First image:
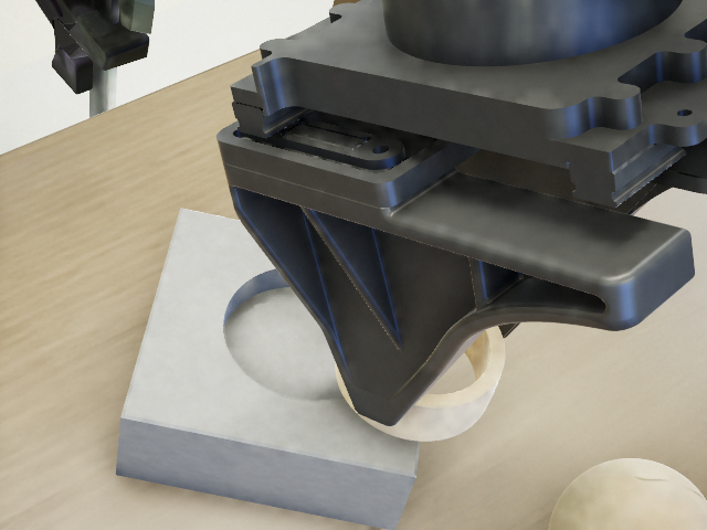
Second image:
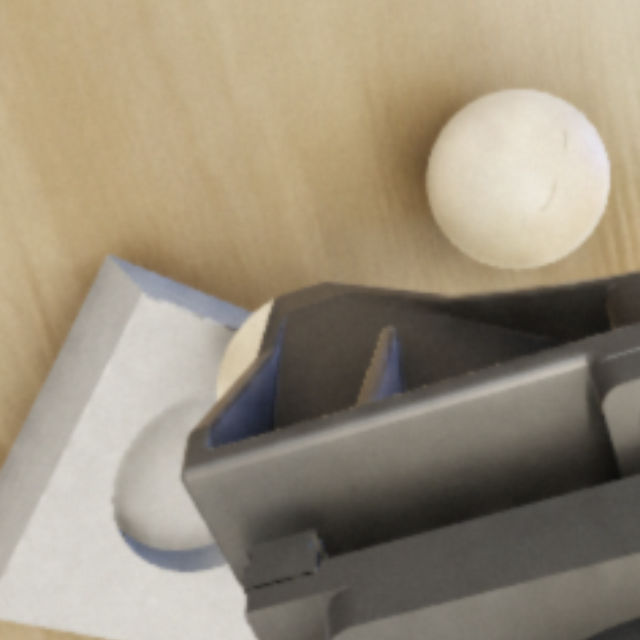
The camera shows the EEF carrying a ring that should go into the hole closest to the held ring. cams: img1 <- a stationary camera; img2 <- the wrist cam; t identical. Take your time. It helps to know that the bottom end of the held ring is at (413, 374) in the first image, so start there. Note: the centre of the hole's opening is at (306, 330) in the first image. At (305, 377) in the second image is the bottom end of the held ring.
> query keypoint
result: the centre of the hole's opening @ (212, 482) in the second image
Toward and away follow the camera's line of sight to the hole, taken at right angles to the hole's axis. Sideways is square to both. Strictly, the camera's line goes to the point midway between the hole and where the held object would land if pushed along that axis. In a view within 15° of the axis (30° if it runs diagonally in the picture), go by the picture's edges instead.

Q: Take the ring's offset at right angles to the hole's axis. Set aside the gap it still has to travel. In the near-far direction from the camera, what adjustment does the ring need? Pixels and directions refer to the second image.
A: Move it farther from the camera.
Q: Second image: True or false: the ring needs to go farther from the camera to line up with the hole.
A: True
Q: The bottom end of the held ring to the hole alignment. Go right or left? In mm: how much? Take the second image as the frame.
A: 29.3 mm left
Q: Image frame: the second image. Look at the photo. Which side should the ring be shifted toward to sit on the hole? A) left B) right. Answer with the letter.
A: A
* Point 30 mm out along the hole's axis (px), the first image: (325, 255)
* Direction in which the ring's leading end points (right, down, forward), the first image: [-0.18, 0.65, 0.74]
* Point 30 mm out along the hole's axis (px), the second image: (268, 558)
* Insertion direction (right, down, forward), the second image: [-0.44, -0.28, 0.85]
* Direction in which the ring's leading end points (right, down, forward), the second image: [-0.43, -0.27, 0.86]
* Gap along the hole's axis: 1.4 mm
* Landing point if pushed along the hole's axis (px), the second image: (302, 374)
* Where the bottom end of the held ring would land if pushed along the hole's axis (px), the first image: (411, 377)
